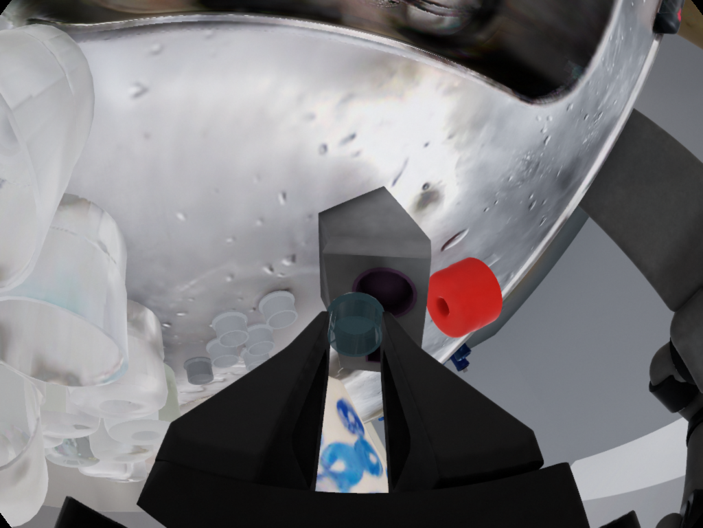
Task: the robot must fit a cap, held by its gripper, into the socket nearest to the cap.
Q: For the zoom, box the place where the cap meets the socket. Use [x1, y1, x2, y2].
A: [310, 210, 500, 400]
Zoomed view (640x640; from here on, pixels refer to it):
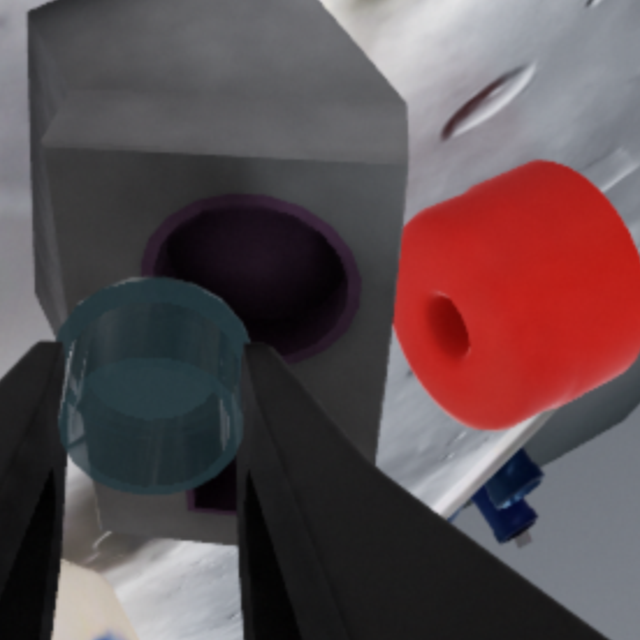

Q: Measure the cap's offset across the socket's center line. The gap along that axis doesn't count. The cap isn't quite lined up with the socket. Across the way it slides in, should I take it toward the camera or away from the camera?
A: toward

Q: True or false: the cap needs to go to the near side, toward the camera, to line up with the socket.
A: True

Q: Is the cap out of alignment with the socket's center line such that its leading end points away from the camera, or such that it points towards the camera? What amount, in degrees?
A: 8.5 deg away

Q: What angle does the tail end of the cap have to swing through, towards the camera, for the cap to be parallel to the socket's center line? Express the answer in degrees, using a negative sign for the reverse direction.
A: -8.5

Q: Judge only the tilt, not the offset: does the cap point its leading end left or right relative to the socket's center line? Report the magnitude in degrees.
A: 9.1 deg left

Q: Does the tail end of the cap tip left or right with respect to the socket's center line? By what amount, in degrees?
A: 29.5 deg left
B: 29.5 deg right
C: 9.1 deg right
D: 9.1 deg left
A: C

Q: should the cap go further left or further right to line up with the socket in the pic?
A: further right

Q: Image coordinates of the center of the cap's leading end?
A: (153, 356)

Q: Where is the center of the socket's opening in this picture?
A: (249, 286)

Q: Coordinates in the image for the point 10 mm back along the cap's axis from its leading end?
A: (151, 412)

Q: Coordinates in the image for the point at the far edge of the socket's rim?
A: (230, 355)

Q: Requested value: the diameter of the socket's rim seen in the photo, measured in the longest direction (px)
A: 197

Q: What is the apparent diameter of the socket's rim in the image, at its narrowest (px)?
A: 152

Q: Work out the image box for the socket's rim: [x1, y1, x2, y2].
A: [153, 205, 347, 358]

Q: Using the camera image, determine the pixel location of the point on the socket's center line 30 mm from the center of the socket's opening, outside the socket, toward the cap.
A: (211, 471)

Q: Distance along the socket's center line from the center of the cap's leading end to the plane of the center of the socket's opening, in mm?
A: 13 mm

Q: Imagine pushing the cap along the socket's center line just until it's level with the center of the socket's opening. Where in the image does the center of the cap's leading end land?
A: (173, 287)
